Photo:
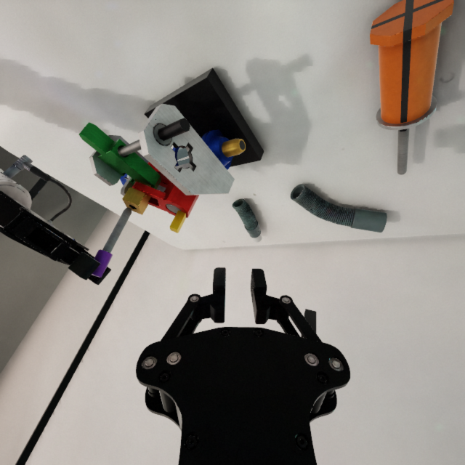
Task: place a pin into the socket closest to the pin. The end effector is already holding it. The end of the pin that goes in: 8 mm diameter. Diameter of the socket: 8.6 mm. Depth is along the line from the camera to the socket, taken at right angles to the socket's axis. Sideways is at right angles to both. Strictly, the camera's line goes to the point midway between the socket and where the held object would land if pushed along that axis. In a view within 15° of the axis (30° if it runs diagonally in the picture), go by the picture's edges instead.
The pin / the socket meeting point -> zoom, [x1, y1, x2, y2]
[80, 180, 180, 280]
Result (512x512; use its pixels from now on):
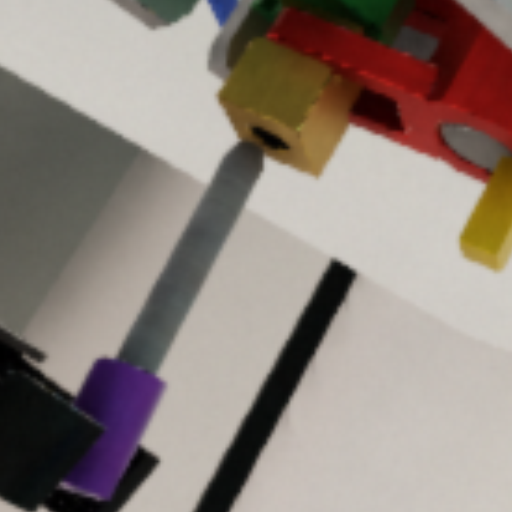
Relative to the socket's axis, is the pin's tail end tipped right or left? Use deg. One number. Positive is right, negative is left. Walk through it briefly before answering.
Leading end at x=252, y=145
50 mm back along its center line: x=138, y=361
If it were straight, that would be at x=125, y=357
The difference has a component of 13.7 px right
At about 5.61 px/mm, that's 13.7 / 5.61 = 2.4 mm
Its tail end leans asin(2.4 / 50) = 3° that way, so its leading end points left
Final answer: 3
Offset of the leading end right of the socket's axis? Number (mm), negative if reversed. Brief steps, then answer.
Leading end at x=252, y=145, socket at x=269, y=139
Gap along the axis ≈ 2.9 mm
Pushed straight in, it lands at x=259, y=134
Its miss has a component of 10.4 px left
Scale that way ≈ 5.12 px/mm
Offset = 10.4 / 5.12 = 2.0 mm
Final answer: -2.0
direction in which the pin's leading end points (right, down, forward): [0.27, -0.88, 0.40]
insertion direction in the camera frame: [0.33, -0.86, 0.38]
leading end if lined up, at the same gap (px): x=262, y=150
